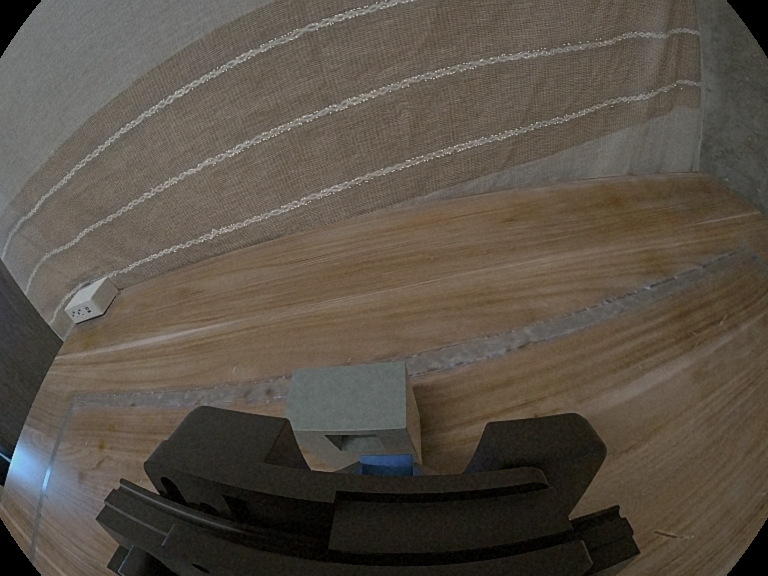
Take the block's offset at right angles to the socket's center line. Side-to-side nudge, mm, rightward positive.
-18 mm
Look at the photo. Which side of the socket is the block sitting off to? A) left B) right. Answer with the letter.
B
